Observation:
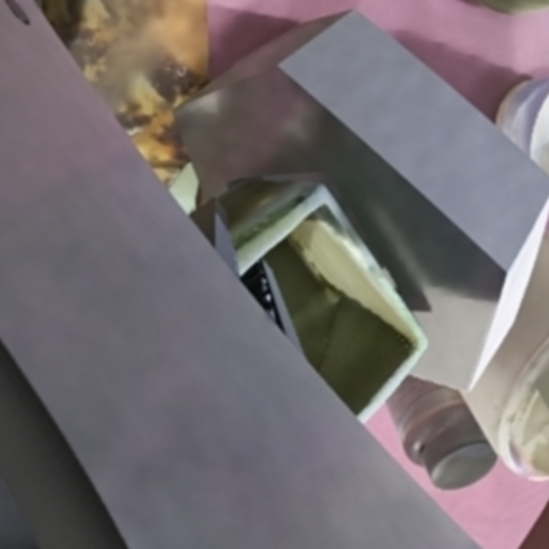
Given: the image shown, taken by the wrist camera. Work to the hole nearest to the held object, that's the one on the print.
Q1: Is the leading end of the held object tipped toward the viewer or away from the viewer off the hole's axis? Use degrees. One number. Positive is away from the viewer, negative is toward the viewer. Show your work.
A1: If it were straight, the held object would be seen about 65° from end-on
It's seen about 74° from end-on
Its back end leans 74 - 65 = 9° away from the viewer, so its leading end points toward the viewer
Answer: -9
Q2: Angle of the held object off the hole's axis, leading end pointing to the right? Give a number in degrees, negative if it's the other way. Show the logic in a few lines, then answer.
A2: Leading end at x=330, y=255
20 mm back along its center line: x=288, y=293
If it were straight, that would be at x=292, y=294
The difference has a component of 3.4 px to the left
At about 2.95 px/mm, that's 3.4 / 2.95 = 1.2 mm
Its back end leans asin(1.2 / 20) = 3° that way, so its leading end points to the right
Answer: 3
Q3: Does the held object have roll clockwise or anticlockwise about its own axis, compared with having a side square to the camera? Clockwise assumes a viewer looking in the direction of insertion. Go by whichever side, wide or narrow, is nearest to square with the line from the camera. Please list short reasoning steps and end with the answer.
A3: Across its leading end, its midline runs from x=275, y=177 to x=377, y=321
Square to the camera, that would run from x=264, y=184 to x=397, y=325
So it's rolled about 27° clockwise
Answer: Clockwise
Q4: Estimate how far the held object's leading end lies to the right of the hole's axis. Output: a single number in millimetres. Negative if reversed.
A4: 4.1
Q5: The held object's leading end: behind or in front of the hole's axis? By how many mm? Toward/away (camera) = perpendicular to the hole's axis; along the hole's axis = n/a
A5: 20.8 mm in front
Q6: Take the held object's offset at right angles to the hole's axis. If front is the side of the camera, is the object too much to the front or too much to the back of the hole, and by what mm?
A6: Too much to the front, 20.8 mm.
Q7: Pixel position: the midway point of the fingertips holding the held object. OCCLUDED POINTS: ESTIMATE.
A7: x=206, y=262
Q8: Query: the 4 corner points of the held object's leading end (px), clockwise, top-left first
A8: x=241, y=175, x=325, y=179, x=435, y=346, x=333, y=301
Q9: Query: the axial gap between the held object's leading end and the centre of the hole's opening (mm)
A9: 5.7
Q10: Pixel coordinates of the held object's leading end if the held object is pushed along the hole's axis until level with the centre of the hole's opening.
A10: x=340, y=244
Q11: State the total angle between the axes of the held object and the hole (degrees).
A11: 9
